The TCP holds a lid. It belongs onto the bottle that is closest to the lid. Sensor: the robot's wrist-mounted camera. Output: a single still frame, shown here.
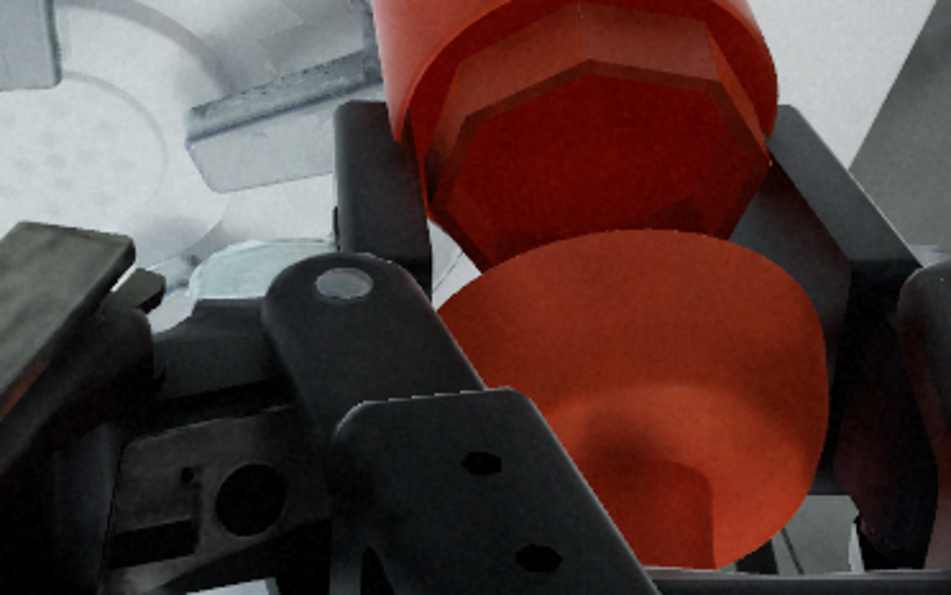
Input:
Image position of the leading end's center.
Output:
(608, 373)

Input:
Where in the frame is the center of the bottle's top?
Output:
(597, 188)

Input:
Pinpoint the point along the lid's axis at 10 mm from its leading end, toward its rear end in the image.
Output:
(627, 469)

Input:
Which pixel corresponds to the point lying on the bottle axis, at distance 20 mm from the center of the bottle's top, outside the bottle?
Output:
(632, 364)

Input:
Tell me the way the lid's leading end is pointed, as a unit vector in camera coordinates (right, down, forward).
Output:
[-0.01, -0.70, 0.71]

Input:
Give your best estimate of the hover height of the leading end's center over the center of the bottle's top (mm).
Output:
14

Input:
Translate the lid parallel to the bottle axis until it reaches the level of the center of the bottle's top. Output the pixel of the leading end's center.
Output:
(586, 253)

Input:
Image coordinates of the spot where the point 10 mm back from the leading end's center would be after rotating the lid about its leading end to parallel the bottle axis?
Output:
(625, 469)

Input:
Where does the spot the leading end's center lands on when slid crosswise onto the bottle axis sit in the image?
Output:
(621, 309)

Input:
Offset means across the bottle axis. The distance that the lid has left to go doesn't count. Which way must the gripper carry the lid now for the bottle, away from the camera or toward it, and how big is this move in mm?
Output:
Toward the camera, 8 mm.

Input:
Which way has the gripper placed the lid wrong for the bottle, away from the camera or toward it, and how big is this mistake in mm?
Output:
Away from the camera, 8 mm.

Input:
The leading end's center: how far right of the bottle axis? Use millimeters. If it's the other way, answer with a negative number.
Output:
-2

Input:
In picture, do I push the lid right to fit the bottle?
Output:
Yes

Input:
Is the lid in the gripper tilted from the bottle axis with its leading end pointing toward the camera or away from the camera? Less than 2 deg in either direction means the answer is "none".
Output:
none

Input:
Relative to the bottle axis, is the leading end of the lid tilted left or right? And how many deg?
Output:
1 deg left

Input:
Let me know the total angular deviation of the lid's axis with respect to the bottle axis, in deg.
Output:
1
